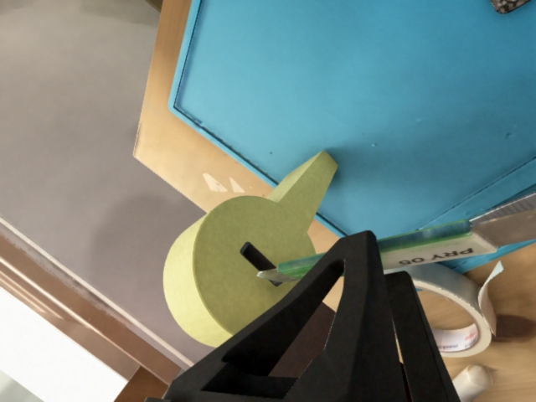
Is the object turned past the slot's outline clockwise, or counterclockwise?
counterclockwise
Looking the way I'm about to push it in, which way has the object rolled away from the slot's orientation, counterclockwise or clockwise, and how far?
Counterclockwise, 29.9°.
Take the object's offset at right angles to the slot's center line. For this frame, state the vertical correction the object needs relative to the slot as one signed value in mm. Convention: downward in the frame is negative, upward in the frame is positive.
+7.0 mm
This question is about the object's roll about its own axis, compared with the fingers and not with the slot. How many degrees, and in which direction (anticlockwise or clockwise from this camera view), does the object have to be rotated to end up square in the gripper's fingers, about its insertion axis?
26.2°, clockwise
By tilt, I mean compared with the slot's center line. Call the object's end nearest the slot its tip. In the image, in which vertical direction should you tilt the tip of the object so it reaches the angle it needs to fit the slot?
Down
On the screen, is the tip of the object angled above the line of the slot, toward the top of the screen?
Yes
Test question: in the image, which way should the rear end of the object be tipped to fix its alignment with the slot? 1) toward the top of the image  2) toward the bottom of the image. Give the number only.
1
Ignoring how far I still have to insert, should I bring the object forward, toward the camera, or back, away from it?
I should bring it back.
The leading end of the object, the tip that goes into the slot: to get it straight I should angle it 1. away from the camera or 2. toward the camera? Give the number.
1
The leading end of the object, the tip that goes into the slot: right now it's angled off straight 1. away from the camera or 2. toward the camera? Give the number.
2
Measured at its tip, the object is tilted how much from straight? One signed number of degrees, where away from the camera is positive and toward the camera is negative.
-7.2°
